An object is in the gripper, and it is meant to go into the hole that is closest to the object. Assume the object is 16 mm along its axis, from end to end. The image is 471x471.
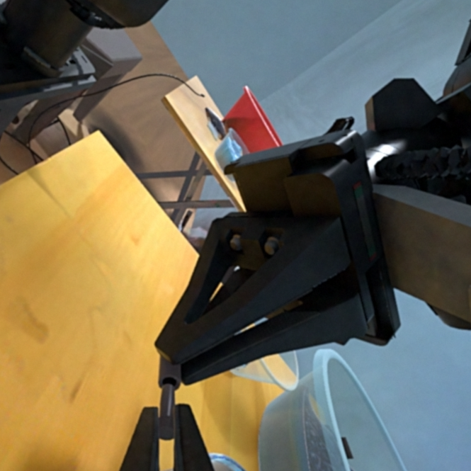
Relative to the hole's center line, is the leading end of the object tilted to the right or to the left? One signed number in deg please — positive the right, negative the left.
0
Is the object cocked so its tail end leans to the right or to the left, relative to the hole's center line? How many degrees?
0 deg
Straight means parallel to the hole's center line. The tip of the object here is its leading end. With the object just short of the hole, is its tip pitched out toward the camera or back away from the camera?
Out toward the camera
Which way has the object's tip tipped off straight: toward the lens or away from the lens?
Toward the lens, by 3°.
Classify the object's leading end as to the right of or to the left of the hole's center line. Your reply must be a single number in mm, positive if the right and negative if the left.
-0.4
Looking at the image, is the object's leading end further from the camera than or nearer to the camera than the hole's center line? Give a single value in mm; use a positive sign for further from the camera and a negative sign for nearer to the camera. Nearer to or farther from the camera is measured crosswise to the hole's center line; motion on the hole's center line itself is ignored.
-4.1
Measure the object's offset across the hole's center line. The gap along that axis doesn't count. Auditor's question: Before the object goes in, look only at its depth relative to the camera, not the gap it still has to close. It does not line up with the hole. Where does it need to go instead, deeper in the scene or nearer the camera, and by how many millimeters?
Deeper in the scene, 4.1 mm
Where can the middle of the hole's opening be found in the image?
[169, 383]
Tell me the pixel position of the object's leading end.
[168, 388]
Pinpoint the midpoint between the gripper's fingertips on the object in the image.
[166, 417]
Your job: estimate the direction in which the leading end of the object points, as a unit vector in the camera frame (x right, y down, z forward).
[0.07, -0.41, 0.91]
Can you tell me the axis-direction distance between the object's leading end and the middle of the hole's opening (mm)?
6.5
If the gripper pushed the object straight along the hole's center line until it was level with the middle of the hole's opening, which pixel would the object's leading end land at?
[168, 374]
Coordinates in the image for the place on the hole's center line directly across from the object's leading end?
[168, 397]
